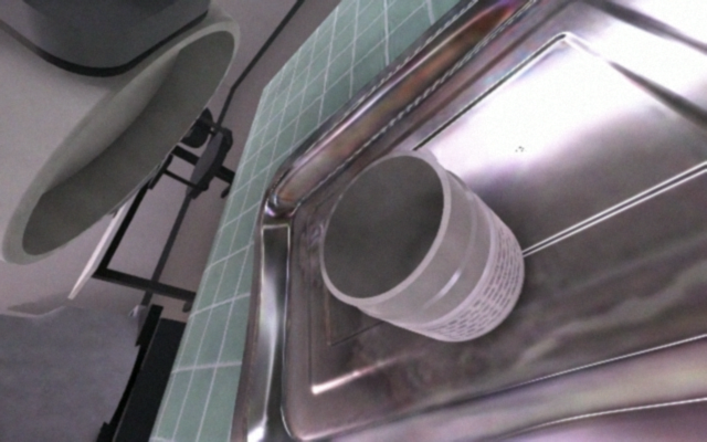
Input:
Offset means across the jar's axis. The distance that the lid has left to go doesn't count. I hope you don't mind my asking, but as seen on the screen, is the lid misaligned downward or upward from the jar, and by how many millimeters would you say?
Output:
Downward, 9.5 mm
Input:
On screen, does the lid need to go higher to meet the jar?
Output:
Yes
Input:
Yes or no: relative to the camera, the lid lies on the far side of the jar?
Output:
Yes
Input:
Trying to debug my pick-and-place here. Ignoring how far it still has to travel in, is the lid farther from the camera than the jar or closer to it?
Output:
Farther
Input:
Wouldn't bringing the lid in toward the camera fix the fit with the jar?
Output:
Yes
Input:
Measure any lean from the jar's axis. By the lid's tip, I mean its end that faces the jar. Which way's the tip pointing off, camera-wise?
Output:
Toward the camera.
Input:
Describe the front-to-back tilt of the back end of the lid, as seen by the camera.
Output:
Leaning away from the camera
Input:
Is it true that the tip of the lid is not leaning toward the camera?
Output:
No
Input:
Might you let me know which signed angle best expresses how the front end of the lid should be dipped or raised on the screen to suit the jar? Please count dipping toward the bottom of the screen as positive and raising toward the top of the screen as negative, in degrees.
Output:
-8°
